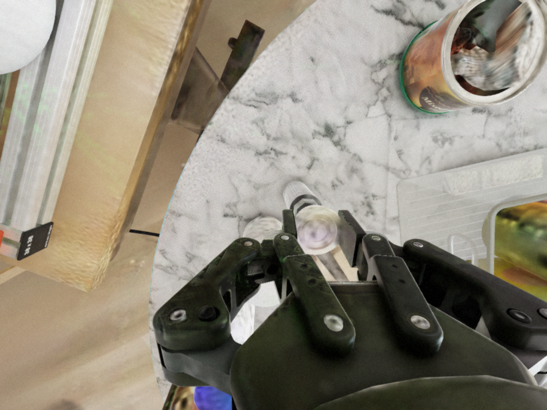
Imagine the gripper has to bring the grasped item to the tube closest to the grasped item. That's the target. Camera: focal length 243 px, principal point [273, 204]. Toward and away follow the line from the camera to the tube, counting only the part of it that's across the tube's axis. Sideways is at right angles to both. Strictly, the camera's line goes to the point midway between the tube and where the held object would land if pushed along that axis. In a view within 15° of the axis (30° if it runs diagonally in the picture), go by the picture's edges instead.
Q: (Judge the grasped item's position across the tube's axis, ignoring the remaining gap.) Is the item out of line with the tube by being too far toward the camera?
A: Yes
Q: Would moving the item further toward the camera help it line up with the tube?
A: No
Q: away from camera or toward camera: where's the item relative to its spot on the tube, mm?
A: toward camera, 1.7 mm
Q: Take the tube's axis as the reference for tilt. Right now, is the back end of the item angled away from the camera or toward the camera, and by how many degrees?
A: Away from the camera, 6 degrees
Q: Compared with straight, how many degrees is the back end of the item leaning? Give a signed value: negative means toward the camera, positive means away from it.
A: +6°
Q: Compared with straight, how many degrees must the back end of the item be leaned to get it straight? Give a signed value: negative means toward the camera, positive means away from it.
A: -6°
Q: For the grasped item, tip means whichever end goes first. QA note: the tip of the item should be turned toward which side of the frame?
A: Left
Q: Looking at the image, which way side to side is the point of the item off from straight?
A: Right
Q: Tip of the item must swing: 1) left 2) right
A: 1
